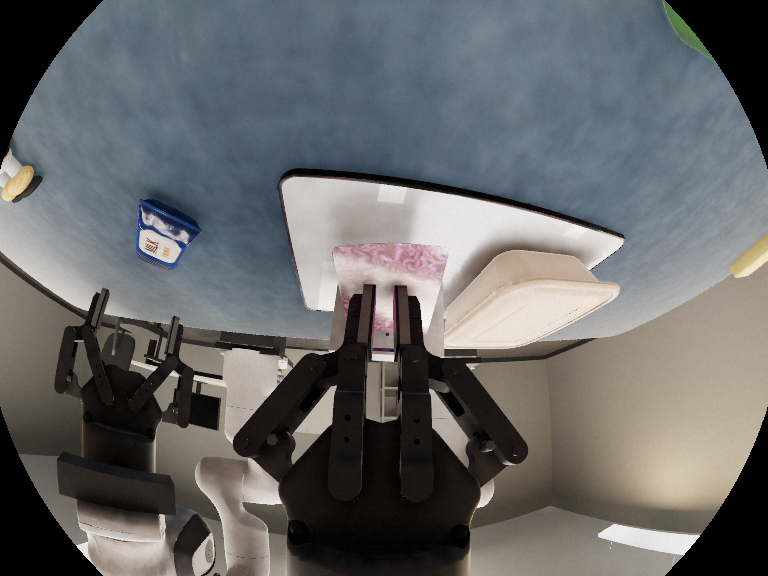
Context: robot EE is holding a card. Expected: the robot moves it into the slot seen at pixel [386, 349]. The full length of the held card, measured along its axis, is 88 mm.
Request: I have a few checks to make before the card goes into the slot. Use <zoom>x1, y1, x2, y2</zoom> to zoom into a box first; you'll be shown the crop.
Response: <zoom>300, 200, 470, 370</zoom>
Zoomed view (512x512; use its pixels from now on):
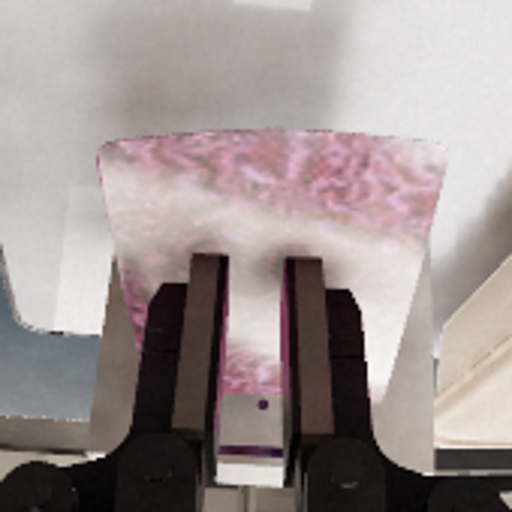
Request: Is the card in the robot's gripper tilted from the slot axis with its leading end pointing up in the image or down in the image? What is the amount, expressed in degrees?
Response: 11 degrees down
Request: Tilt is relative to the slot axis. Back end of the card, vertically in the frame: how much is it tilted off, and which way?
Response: 11°, up
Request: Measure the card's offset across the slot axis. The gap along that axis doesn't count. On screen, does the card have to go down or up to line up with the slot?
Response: Down
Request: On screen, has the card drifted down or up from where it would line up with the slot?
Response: Up
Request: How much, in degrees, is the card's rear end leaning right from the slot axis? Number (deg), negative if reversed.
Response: 1
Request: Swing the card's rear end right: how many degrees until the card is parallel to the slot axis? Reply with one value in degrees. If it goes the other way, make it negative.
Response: -1
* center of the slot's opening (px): (260,451)
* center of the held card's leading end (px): (263,396)
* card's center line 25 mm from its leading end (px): (266,343)
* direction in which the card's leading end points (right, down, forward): [-0.01, 0.60, 0.80]
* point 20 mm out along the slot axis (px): (260,433)
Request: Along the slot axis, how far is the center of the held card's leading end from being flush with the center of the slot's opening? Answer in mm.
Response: Hard to tell when looking along the axis: roughly 15 to 38 mm. A side view would settle it.
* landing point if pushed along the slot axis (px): (263,419)
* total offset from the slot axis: 8.9 mm
